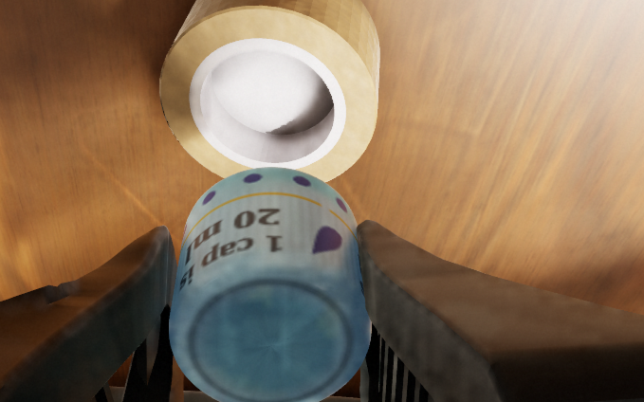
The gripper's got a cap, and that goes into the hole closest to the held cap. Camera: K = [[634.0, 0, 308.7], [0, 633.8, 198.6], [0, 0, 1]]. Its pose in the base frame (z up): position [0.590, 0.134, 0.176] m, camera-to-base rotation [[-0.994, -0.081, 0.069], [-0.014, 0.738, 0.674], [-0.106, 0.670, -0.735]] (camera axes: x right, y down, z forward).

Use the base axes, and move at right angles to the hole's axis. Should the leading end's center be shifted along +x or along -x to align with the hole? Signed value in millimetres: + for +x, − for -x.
+8.9

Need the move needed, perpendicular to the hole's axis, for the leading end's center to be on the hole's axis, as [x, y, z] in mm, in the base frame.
[8.9, 3.6, 0.0]

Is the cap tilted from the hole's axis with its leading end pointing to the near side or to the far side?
Far side

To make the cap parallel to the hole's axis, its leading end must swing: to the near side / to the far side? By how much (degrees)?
Near side, 15.5°

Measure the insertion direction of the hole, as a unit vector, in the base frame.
[0.00, 0.00, -1.00]

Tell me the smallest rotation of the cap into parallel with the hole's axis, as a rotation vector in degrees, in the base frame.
[-14, 8, 0]

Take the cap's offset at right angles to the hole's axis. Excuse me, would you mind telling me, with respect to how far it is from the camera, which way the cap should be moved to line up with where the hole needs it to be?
Farther from the camera

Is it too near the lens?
Yes

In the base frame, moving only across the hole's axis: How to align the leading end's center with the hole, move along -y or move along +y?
+y

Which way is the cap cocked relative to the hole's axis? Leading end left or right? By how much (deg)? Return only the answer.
Left, 5.2°

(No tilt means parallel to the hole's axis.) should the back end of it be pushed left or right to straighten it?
left

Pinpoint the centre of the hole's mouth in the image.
(267, 110)

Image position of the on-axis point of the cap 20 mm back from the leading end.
(271, 305)

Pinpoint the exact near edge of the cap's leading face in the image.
(289, 165)

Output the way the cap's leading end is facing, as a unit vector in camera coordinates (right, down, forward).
[-0.05, -0.48, 0.88]

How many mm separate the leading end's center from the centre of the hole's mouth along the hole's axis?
49.9 mm

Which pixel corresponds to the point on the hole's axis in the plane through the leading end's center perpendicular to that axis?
(228, 250)

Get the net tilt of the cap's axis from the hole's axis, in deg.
16.3°
